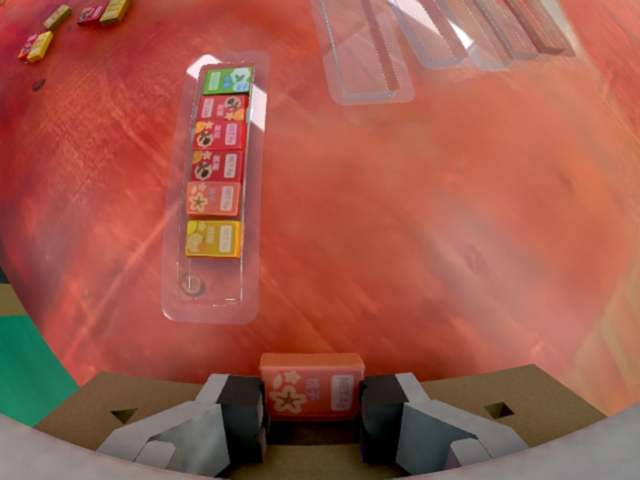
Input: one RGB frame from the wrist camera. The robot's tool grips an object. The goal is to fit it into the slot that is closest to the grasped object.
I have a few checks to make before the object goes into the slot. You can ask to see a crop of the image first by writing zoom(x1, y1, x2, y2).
zoom(240, 290, 430, 480)
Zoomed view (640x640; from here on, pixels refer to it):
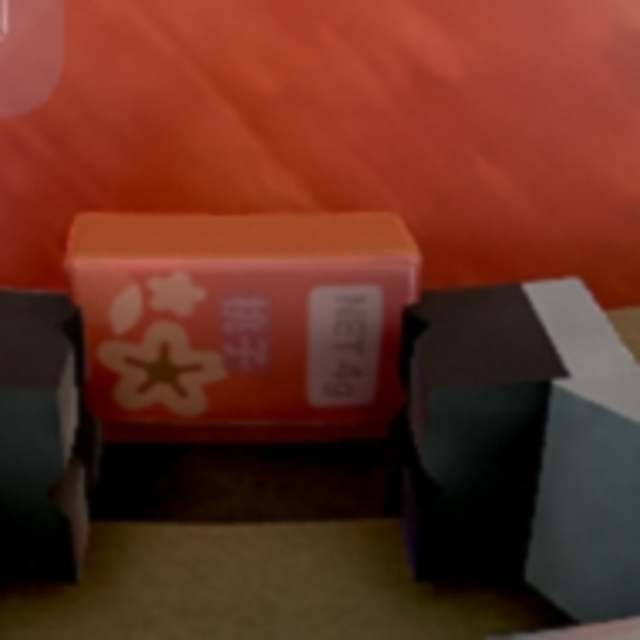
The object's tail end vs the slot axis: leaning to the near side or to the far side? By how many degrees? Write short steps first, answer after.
If it were straight, the object would be seen about 55° from end-on
It's seen about 49° from end-on
Its tail end leans 55 - 49 = 6° to the near side, so its leading end points to the far side
Final answer: Near side, 6 degrees
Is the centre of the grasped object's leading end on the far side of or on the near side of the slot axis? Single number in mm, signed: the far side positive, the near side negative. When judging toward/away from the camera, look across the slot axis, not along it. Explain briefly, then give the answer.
Leading end at [243, 410], slot at [241, 481]
Gap along the axis ≈ 7.7 mm
Pushed straight in, it lands at [244, 479]
Its miss has a component of 1.3 px to the far side
Scale that way ≈ 7.02 px/mm
Offset = 1.3 / 7.02 = 0.2 mm
Final answer: +0.2
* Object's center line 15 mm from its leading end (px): [241, 263]
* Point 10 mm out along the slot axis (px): [239, 388]
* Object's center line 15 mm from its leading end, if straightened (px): [240, 253]
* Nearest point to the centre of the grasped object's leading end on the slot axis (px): [240, 411]
